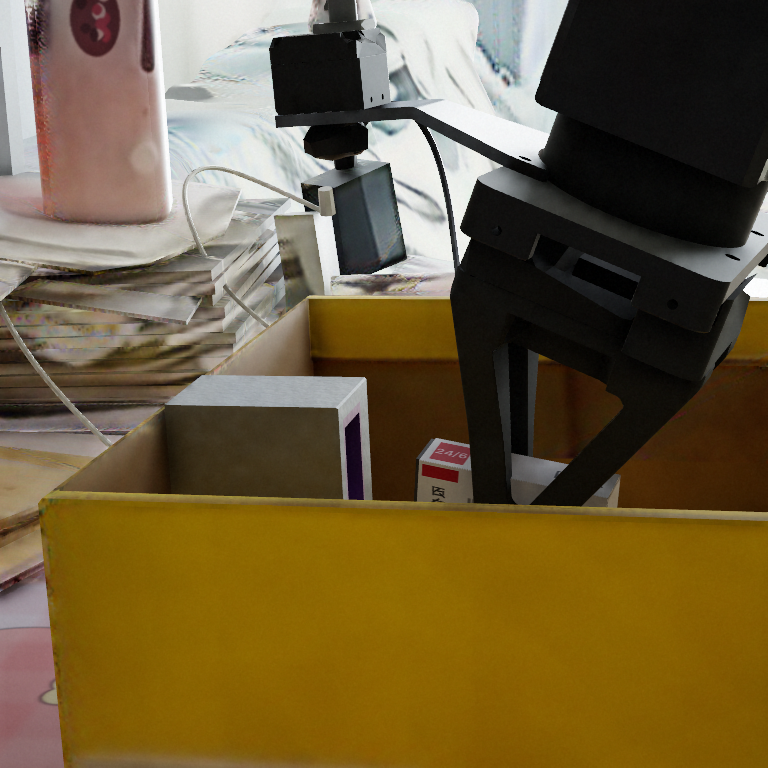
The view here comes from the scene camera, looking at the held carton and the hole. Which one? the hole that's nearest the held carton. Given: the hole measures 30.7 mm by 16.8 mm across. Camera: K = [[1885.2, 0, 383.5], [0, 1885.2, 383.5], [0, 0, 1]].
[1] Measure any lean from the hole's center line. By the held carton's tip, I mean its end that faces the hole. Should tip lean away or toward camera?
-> toward
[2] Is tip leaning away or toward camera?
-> away
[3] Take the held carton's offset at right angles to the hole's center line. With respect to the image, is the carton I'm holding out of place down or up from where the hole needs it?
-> down
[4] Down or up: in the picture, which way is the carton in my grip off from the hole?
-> down
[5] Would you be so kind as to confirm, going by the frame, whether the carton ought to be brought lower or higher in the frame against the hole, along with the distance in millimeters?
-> Higher, 5.5 mm
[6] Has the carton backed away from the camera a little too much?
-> No
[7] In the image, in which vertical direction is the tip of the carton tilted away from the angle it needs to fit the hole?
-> Up
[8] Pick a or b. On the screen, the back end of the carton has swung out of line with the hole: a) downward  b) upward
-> a
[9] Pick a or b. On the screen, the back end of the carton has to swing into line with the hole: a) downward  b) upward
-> b
